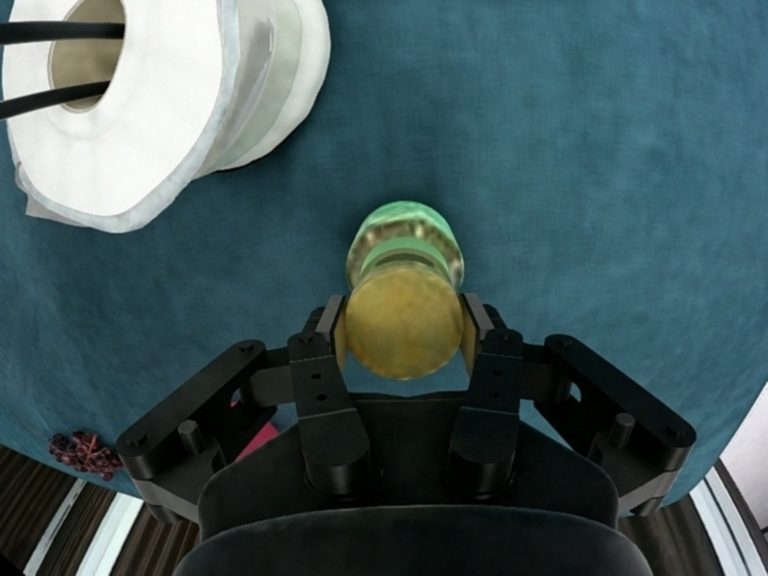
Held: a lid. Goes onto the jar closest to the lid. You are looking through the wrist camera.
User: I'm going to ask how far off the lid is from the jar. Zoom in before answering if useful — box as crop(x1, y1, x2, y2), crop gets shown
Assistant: crop(300, 220, 480, 400)
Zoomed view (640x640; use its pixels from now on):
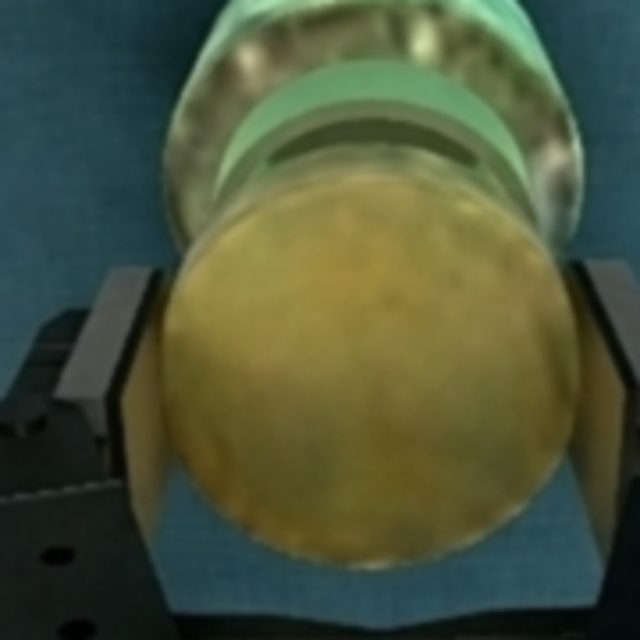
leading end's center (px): [368, 336]
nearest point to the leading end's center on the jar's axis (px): [372, 310]

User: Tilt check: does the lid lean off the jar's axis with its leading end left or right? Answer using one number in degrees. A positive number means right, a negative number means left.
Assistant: -0.8
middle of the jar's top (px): [372, 253]

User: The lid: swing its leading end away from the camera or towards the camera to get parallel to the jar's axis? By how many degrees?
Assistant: towards, 10.4°
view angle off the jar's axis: 28.8°
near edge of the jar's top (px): [374, 97]
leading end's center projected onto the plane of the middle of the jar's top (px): [369, 277]
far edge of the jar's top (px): [371, 392]

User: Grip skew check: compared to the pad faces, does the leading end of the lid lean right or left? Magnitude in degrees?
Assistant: right, 0.3°

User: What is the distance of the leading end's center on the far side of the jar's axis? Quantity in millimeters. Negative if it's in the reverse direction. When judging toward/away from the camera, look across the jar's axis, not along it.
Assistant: 3.5
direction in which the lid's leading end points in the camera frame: [0.04, -0.31, 0.95]
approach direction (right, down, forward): [0.05, -0.47, 0.88]
